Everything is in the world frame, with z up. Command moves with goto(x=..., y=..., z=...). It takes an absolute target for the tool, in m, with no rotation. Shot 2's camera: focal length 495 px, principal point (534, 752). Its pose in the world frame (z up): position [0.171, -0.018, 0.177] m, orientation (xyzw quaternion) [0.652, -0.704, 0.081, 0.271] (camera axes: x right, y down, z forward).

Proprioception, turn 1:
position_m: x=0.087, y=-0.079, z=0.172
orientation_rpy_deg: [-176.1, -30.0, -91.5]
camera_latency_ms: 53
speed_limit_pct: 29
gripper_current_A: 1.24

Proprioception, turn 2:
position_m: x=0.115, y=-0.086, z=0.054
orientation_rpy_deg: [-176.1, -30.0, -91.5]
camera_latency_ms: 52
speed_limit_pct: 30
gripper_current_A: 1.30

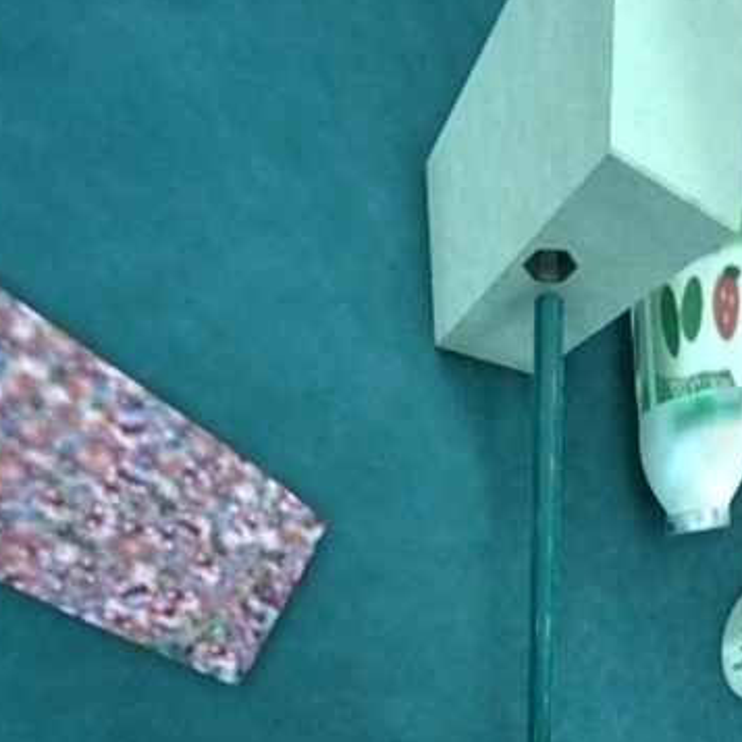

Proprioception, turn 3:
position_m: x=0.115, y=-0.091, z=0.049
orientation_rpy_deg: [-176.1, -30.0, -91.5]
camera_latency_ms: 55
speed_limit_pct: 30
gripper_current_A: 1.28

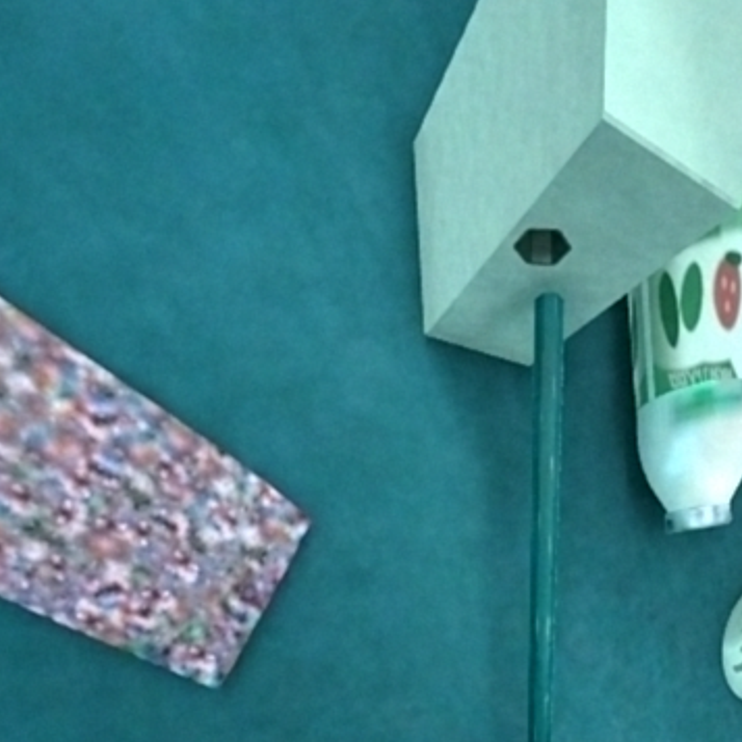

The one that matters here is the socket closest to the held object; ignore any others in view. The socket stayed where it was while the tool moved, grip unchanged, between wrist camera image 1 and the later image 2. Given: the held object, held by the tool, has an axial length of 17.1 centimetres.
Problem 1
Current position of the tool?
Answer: x=0.115, y=-0.091, z=0.049
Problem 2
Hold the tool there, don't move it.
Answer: goto(x=0.115, y=-0.091, z=0.049)
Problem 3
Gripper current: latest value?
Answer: 1.28 A
